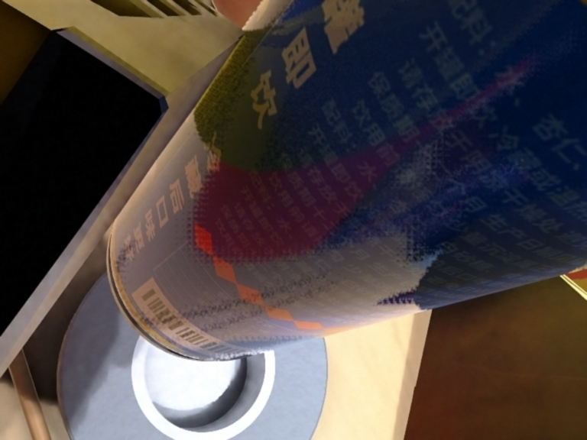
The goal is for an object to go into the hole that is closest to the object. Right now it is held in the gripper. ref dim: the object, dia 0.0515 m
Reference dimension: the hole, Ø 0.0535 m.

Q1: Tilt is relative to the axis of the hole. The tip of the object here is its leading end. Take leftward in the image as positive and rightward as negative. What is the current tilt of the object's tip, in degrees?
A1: 5°
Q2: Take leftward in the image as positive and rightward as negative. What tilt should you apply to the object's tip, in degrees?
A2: -5°
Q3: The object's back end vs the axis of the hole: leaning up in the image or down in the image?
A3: up
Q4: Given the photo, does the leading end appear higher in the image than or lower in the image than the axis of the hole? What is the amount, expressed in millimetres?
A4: 23 mm higher
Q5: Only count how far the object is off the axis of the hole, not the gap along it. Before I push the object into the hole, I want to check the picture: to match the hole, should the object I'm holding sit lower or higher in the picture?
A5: lower
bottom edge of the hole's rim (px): [204, 432]
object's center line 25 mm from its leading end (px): [245, 234]
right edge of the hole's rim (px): [265, 366]
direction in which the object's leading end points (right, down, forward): [-0.49, 0.31, 0.82]
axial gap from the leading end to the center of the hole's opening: 101 mm
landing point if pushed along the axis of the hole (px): [141, 308]
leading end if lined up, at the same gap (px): [309, 356]
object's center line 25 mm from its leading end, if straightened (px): [236, 241]
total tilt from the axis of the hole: 6°
